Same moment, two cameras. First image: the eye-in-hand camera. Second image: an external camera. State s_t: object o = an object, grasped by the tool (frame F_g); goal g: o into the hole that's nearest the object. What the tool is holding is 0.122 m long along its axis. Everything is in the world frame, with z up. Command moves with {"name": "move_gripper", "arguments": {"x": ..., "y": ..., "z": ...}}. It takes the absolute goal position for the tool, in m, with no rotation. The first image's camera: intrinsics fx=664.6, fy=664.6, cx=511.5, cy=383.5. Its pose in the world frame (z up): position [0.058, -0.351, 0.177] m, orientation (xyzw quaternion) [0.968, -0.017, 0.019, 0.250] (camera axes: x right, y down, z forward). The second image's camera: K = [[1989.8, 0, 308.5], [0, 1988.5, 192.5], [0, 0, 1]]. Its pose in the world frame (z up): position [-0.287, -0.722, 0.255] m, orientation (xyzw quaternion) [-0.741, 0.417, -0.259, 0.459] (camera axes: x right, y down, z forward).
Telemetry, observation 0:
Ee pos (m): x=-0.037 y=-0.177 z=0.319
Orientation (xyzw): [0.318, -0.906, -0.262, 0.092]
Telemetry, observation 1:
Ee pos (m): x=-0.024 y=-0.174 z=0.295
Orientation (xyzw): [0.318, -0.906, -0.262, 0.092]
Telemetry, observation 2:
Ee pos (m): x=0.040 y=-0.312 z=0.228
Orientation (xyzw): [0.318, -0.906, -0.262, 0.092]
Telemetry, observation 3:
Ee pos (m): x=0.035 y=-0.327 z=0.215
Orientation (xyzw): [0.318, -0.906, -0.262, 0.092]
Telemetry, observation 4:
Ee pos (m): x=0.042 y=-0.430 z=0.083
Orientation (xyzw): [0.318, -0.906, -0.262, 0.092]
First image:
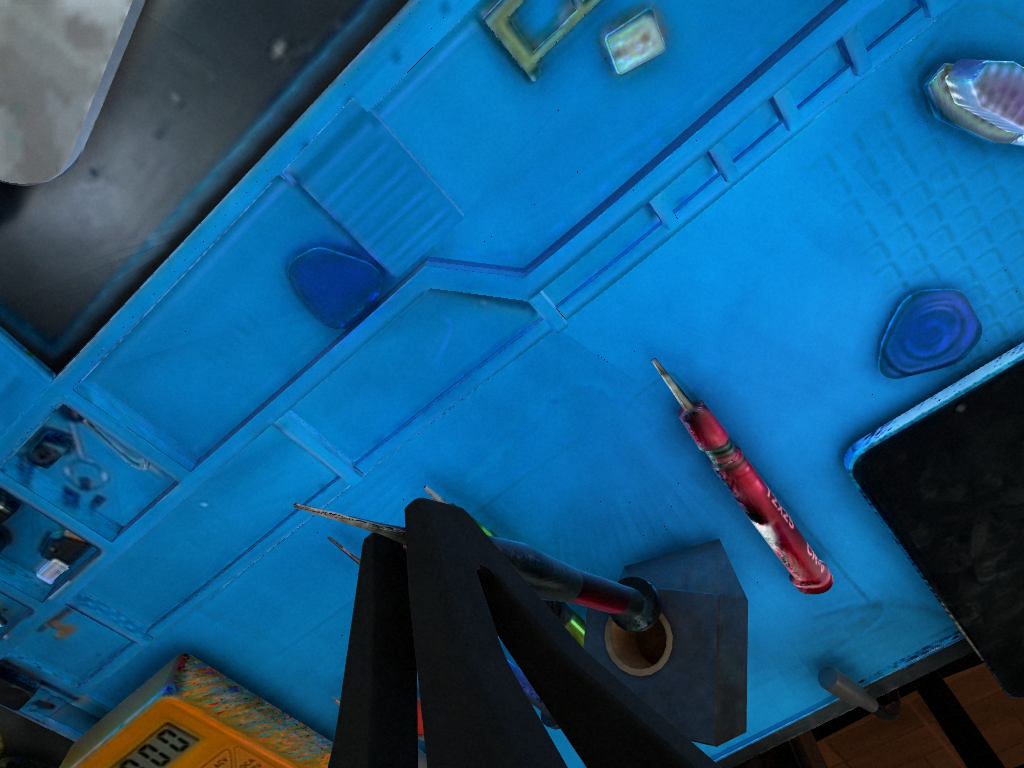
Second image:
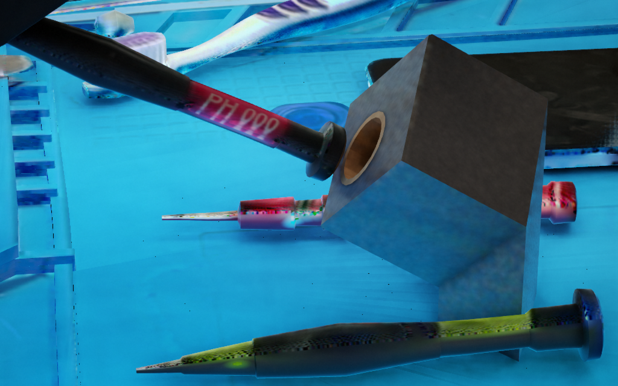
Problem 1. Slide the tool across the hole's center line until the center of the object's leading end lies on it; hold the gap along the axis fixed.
{"name": "move_gripper", "arguments": {"x": 0.040, "y": -0.436, "z": 0.089}}

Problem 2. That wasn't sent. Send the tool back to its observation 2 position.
{"name": "move_gripper", "arguments": {"x": 0.040, "y": -0.312, "z": 0.228}}
